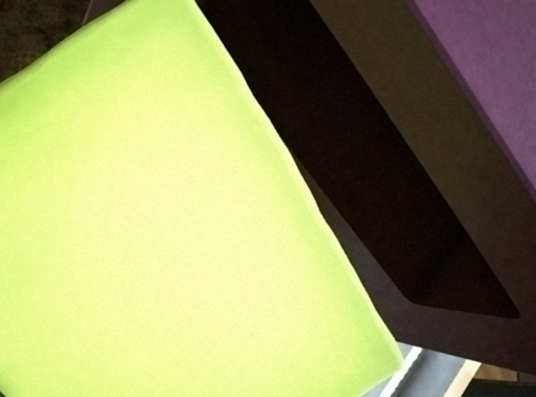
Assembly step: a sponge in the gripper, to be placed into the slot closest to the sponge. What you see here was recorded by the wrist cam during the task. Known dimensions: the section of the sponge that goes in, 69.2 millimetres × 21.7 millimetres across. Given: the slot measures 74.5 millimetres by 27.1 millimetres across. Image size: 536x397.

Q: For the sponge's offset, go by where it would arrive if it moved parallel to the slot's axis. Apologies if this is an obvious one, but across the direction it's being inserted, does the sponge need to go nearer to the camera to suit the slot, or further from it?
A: further
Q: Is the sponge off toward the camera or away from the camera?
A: toward the camera
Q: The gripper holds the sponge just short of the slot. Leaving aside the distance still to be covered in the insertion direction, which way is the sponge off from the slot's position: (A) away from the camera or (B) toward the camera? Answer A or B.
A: B
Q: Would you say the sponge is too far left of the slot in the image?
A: Yes
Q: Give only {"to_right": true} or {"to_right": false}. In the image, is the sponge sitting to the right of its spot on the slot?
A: {"to_right": false}
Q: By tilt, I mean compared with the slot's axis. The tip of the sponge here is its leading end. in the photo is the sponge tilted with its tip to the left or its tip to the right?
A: right
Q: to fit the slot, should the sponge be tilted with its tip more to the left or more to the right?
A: left
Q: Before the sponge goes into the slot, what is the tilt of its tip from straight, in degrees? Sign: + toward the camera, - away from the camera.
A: +16°
